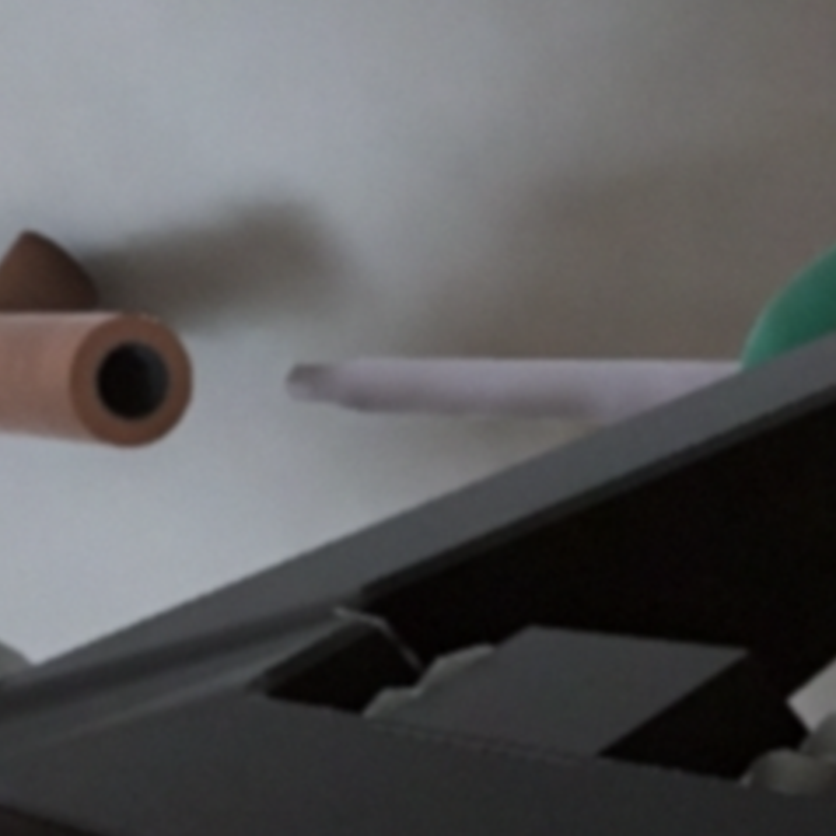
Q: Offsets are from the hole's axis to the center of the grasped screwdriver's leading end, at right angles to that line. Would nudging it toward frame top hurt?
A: Yes

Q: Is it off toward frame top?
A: Yes

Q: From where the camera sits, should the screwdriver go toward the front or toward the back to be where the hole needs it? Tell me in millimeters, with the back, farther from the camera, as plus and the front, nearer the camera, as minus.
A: -3.7 mm

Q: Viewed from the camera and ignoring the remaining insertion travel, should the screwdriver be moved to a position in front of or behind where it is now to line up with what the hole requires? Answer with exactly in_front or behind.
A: in_front
